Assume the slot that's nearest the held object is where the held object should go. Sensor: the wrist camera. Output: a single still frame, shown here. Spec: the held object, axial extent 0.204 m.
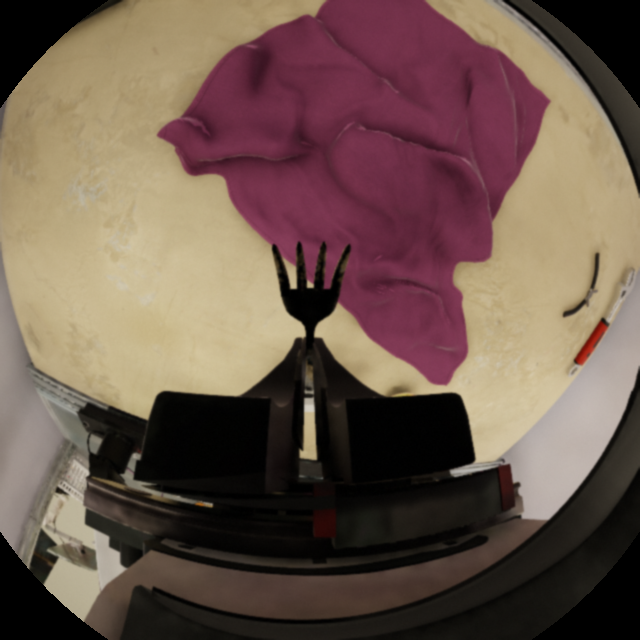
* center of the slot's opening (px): (307, 395)
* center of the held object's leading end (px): (309, 390)
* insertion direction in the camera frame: [-0.05, 0.51, 0.86]
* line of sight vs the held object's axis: 12°
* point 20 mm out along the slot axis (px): (307, 390)
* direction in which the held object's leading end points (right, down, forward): [-0.04, 0.46, 0.89]
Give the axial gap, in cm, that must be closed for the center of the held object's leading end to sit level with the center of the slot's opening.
Can't tell exactly from nearly end-on: probably 0.00 to 0.40 cm. A look from the side would help.
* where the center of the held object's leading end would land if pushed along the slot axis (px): (309, 390)
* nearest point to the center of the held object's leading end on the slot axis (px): (307, 395)
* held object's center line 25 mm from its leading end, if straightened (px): (309, 383)
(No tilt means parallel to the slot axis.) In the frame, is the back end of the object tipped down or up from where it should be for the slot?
down
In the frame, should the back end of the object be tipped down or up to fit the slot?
up
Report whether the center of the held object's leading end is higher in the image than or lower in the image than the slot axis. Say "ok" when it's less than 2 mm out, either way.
higher
